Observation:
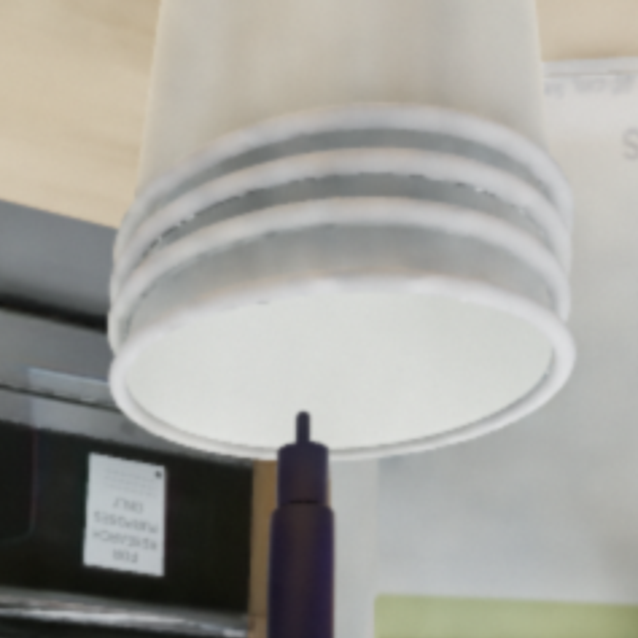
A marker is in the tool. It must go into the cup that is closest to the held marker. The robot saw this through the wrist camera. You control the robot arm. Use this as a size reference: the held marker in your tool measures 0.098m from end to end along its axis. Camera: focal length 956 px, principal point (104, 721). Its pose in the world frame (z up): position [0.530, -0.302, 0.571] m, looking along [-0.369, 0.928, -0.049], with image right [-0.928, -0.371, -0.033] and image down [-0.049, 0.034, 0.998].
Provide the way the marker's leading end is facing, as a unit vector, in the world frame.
[-0.02, 0.05, -1.00]
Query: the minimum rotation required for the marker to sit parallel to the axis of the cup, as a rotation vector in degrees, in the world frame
[-3, -1, 0]
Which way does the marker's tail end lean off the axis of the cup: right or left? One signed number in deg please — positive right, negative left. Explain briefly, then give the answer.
Leading end at (303, 411)
30 mm back along its center line: (301, 574)
If it were straight, that would be at (299, 576)
The difference has a component of 1.6 px right
At about 5.76 px/mm, that's 1.6 / 5.76 = 0.3 mm
Its tail end leans asin(0.3 / 30) = 1° that way, so its leading end points left
Answer: +1
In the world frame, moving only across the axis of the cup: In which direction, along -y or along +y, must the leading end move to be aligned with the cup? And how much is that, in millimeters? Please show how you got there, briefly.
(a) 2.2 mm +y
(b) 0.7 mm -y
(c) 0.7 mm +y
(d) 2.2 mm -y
Move right ≈ 4.5 mm, along [-0.83, -0.56, 0.00]
Move farther from the camera ≈ 0.4 mm, along [-0.56, 0.83, 0.00]
y: 4.5 × -0.56 + 0.4 × 0.83 = -2.2 mm
Answer: d
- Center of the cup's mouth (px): (329, 392)
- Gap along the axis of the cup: 3.3 mm
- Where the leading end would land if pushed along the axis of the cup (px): (303, 392)
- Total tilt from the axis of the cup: 3°
